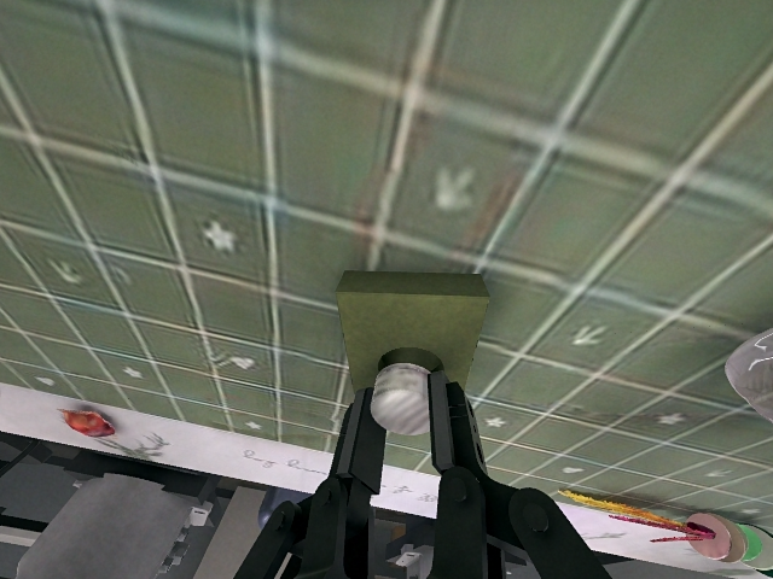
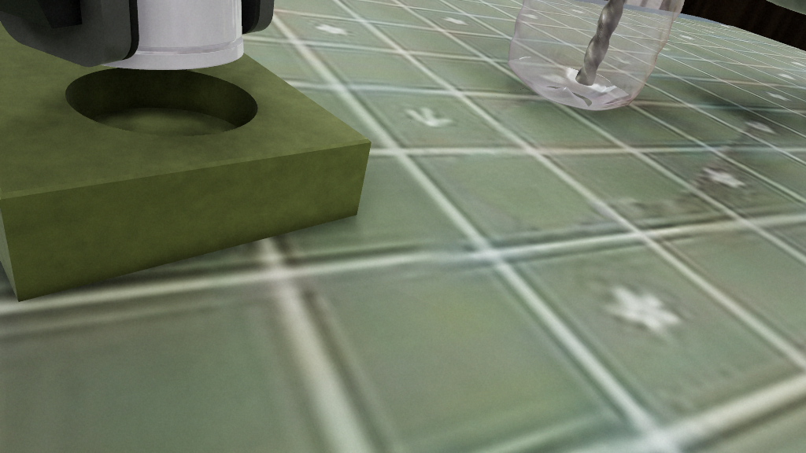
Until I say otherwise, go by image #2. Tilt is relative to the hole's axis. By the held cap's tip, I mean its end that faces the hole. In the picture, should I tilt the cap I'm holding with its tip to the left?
Yes
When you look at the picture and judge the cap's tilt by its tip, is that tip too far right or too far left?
The tip is too far right.
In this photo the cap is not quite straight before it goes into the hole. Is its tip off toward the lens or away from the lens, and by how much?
Toward the lens, 5°
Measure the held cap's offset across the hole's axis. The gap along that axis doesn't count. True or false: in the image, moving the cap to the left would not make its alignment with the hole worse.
False
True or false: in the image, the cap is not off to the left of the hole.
False
